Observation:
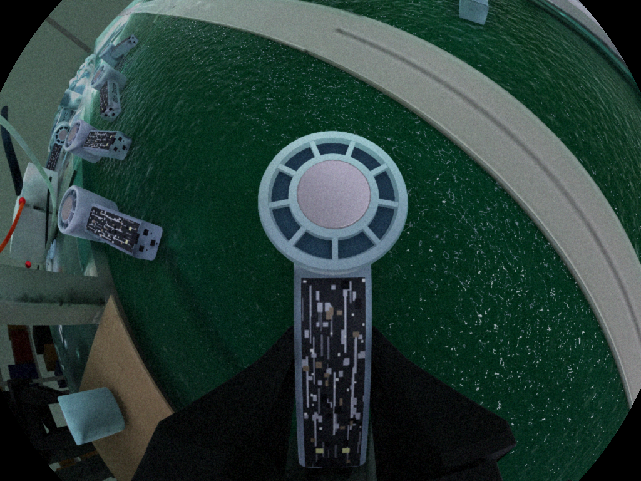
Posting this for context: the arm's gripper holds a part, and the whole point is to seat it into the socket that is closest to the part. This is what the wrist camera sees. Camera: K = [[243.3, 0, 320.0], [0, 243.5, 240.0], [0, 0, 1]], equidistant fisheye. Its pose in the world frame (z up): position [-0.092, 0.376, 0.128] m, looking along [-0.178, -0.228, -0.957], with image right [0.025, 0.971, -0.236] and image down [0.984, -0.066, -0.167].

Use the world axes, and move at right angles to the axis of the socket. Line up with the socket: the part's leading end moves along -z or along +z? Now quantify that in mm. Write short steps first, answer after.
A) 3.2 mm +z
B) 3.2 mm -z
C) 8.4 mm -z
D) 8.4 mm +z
Move right ≈ -6.7 mm, along [-0.19, 0.91, -0.38]
Move farther from the camera ≈ -0.7 mm, along [0.08, -0.37, -0.93]
z: -6.7 × -0.38 + -0.7 × -0.93 = 3.2 mm
Final answer: A
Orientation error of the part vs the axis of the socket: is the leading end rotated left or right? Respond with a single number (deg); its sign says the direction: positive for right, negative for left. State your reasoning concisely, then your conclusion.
Leading end at (331, 449)
50 mm back along its center line: (332, 364)
If it were straight, that would be at (308, 365)
The difference has a component of 22.6 px right
At about 2.21 px/mm, that's 22.6 / 2.21 = 10.2 mm
Its back end leans asin(10.2 / 50) = 12° that way, so its leading end points left
Final answer: -12
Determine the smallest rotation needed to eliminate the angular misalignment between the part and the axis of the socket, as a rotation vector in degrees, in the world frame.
[0, 0, 13]
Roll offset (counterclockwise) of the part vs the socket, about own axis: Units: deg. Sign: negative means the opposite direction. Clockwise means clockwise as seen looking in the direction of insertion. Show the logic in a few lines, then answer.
Across its leading end, its midline runs from (300, 449) to (362, 448)
Matched to the socket, that would run from (301, 446) to (362, 451)
So it's rolled about 11° counterclockwise
Final answer: 11
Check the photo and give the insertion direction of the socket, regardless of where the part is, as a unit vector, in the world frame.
[0.98, 0.20, 0.00]
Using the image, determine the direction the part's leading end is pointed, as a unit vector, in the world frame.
[1.00, -0.02, 0.01]
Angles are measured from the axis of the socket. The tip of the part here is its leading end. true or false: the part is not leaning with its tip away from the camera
false
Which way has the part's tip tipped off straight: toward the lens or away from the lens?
Away from the lens, by 4°.
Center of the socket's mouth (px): (321, 463)
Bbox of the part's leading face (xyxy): [297, 432, 367, 468]
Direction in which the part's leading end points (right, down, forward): [0.01, 0.98, -0.18]
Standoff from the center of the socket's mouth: 6.9 mm
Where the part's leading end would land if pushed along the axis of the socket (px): (334, 459)
